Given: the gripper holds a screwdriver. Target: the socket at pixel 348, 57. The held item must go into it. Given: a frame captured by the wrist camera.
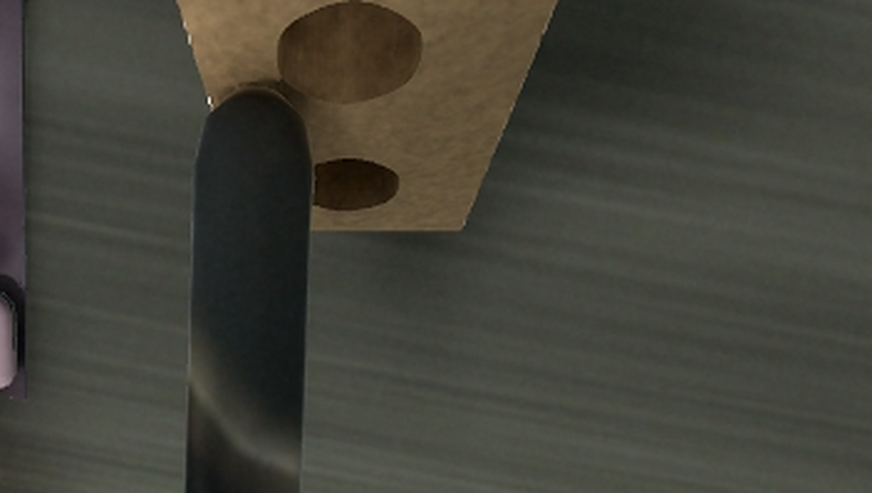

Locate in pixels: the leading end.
(256, 100)
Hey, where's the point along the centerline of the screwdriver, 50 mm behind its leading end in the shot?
(245, 429)
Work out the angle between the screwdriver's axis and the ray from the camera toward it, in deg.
59 degrees
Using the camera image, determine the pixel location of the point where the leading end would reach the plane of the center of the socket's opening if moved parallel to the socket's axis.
(256, 97)
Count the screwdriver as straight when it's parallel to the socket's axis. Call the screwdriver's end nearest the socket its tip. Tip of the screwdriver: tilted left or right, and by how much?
Left by 2°
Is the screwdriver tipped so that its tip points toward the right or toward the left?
Its tip points toward the left.
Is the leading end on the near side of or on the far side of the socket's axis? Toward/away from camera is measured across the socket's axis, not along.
Far side
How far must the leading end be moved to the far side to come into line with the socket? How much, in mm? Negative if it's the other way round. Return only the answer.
-9
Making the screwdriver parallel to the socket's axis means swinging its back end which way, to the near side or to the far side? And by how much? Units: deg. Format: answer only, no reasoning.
0 degrees
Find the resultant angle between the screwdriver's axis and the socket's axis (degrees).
2 degrees
